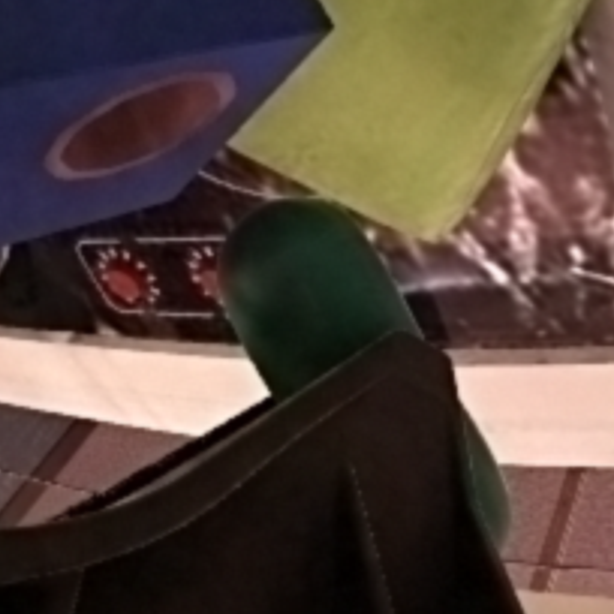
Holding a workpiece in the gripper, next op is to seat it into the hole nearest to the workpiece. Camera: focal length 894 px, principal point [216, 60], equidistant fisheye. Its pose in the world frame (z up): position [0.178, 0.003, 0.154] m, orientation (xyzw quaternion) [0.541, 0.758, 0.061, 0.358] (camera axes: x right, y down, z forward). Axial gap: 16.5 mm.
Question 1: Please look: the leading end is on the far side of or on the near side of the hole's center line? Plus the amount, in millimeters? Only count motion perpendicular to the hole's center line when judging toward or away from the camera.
13 mm to the far side
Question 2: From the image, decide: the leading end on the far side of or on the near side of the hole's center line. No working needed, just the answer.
far side
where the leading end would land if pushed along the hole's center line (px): [215, 122]
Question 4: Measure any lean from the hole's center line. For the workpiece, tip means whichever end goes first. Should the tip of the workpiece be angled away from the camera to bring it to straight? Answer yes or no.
yes
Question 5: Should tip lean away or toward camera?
away
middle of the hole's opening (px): [141, 128]
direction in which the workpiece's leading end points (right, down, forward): [-0.46, -0.83, 0.32]
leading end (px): [258, 207]
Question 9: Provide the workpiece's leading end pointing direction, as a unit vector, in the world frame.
[-0.38, -0.83, -0.41]
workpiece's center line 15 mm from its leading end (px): [301, 287]
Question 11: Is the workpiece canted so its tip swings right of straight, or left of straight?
Left
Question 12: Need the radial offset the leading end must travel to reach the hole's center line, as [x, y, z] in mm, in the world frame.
[-6.2, -5.9, 15.2]
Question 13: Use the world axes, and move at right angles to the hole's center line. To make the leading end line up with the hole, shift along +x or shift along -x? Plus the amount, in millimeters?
6 mm -x
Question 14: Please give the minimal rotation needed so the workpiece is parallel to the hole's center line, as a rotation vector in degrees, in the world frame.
[3, -2, 1]
